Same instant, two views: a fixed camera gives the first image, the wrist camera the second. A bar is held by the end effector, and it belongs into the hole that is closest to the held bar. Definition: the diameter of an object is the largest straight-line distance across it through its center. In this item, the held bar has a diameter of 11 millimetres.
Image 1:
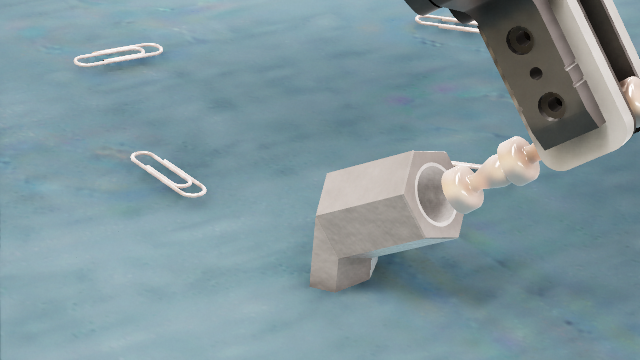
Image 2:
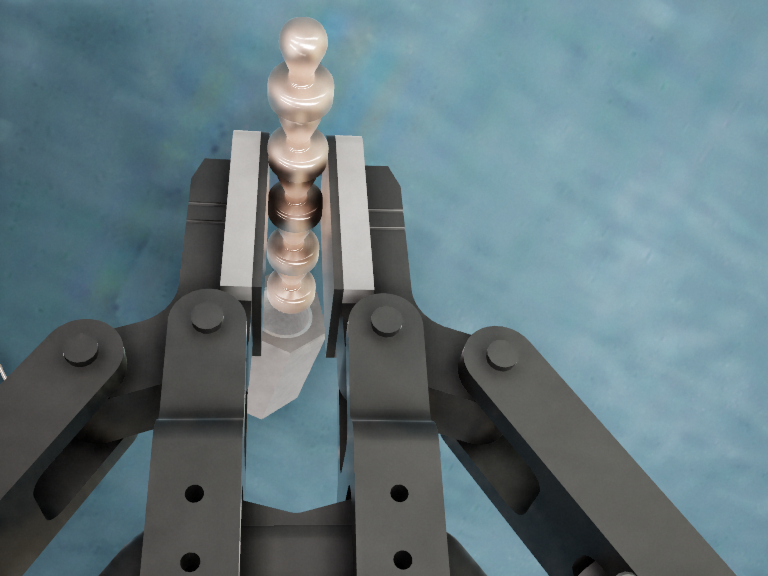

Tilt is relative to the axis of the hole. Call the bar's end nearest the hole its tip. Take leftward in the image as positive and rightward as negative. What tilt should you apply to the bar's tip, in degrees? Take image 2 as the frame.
10°
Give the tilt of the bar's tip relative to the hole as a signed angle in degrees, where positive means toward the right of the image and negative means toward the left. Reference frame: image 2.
+10°
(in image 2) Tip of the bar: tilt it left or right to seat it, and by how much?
Left by 10°
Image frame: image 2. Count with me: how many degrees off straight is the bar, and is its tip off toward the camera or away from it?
13 degrees, away from the camera.
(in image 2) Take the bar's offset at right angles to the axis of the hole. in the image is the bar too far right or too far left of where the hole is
too far right
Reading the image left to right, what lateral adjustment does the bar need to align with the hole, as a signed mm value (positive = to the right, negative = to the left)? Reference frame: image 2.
-0.7 mm
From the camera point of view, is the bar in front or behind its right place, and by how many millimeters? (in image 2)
Behind, 0.9 mm
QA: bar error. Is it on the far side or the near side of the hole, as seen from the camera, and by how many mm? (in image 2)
Far side, 0.9 mm
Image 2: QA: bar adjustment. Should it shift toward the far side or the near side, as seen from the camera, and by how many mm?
Near side, 0.9 mm
